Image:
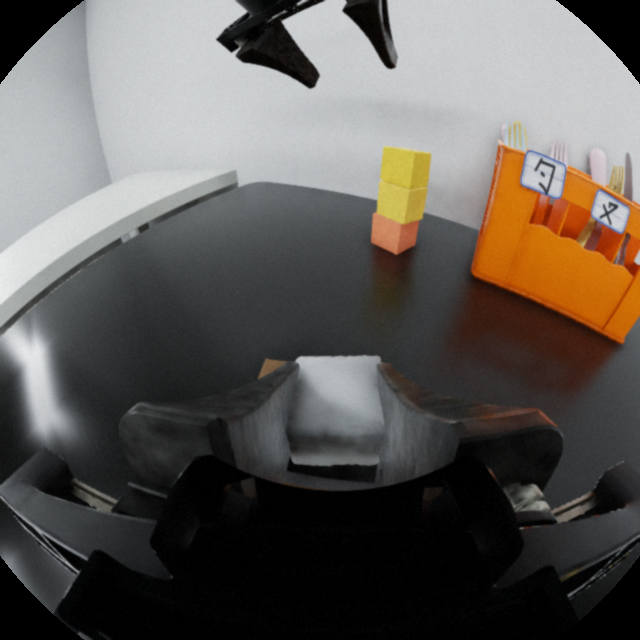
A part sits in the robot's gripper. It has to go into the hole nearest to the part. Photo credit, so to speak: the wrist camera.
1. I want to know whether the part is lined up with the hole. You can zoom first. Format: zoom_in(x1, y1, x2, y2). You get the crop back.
zoom_in(260, 340, 460, 540)
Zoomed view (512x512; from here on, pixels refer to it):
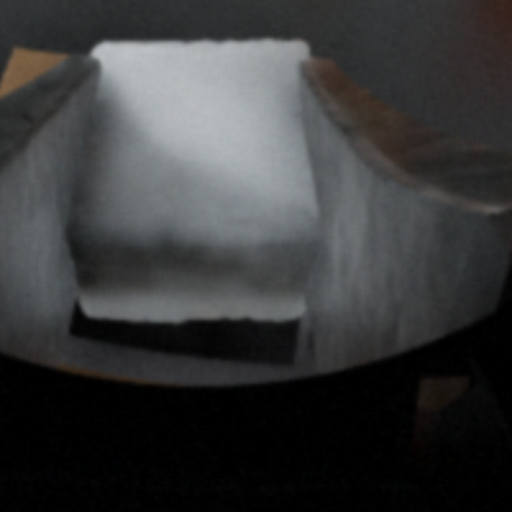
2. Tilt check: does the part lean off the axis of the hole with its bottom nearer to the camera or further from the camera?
nearer
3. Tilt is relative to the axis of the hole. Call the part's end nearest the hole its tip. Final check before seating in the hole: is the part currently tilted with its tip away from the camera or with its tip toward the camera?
It is tilted with its tip 6° toward the camera.
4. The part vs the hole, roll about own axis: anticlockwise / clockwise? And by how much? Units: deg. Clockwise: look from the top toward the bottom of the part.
8 deg anticlockwise
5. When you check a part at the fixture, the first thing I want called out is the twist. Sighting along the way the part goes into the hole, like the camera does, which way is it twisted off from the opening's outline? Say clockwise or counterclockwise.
counterclockwise
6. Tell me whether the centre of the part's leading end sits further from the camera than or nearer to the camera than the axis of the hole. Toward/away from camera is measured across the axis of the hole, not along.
further
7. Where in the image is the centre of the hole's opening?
[195, 237]
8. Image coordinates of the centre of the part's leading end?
[193, 227]
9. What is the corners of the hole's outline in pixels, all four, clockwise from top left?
[102, 120], [323, 147], [306, 370], [45, 330]
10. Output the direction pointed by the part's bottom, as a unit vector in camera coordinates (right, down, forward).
[0.04, 0.79, 0.61]
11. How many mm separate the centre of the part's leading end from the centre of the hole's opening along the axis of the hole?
2.0 mm
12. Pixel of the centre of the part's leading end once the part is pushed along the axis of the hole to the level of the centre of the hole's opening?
[193, 232]
